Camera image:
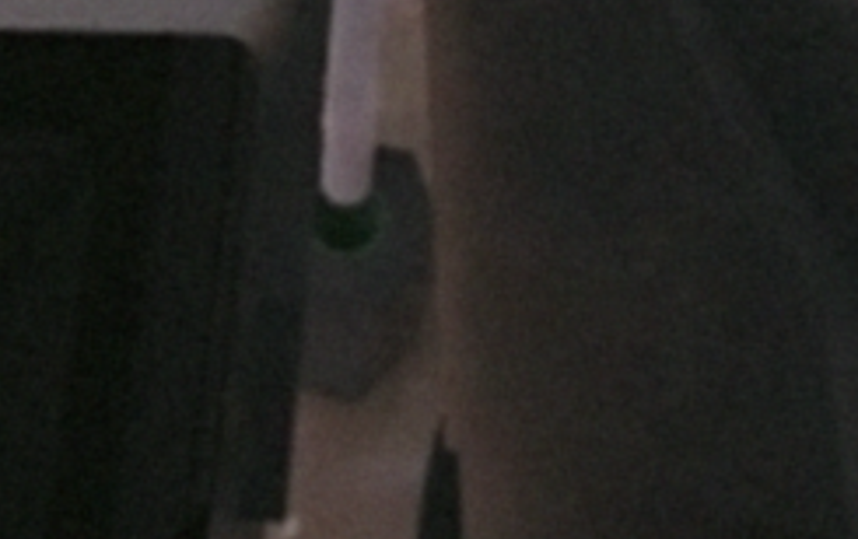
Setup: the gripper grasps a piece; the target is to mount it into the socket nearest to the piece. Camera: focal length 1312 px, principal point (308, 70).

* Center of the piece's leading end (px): (345, 194)
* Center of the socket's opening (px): (344, 216)
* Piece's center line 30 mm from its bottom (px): (356, 45)
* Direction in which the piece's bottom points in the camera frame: [-0.02, 0.64, 0.77]
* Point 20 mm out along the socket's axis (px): (352, 152)
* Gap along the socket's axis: 11 mm
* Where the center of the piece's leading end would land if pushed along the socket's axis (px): (341, 228)
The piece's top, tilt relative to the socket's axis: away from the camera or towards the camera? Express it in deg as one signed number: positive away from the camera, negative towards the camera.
10
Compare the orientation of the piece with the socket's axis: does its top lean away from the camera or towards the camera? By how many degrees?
Away, 10 deg
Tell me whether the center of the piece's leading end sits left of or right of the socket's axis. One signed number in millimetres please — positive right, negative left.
0
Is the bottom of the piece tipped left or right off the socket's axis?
Right
